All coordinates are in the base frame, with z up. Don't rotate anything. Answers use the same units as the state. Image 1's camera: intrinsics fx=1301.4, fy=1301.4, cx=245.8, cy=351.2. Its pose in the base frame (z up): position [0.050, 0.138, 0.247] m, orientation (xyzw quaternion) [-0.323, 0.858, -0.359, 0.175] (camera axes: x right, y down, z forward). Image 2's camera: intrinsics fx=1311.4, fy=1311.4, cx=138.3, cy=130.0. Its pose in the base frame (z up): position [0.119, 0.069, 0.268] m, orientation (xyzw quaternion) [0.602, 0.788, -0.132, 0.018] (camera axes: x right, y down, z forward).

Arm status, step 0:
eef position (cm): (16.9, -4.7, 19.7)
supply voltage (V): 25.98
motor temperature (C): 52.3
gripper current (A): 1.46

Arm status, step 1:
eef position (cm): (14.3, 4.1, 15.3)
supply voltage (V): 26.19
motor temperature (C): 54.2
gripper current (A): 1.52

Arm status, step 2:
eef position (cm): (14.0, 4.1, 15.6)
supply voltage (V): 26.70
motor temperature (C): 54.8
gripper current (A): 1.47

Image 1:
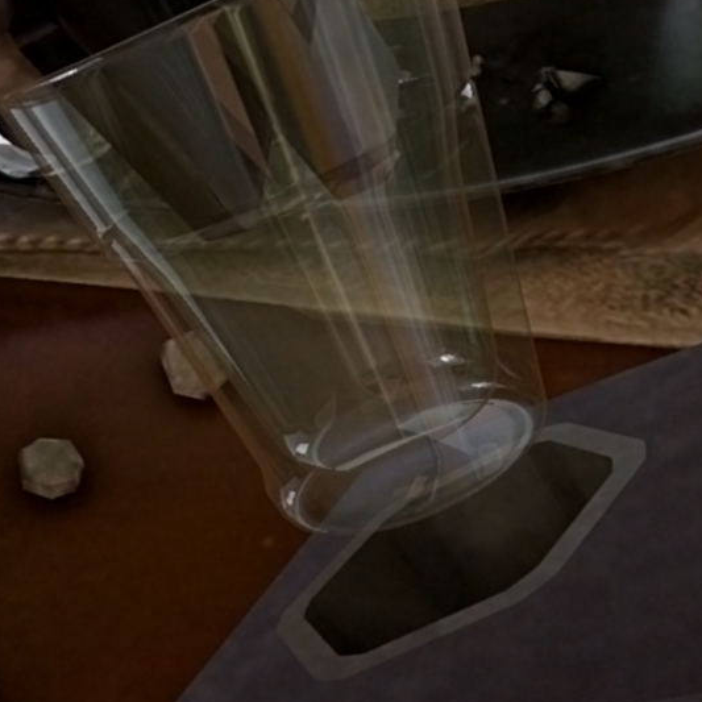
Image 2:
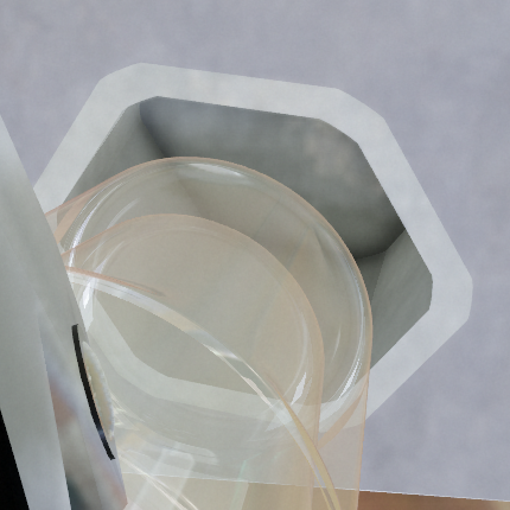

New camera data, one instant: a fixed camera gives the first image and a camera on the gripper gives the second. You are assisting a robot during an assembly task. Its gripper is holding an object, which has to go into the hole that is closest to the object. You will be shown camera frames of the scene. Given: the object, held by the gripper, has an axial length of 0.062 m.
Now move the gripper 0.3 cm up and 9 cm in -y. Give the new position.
(14.0, -4.9, 15.9)
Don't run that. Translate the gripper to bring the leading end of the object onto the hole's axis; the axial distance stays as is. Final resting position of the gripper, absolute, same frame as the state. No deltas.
(14.2, 4.1, 15.4)
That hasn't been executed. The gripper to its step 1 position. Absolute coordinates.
(14.3, 4.1, 15.3)
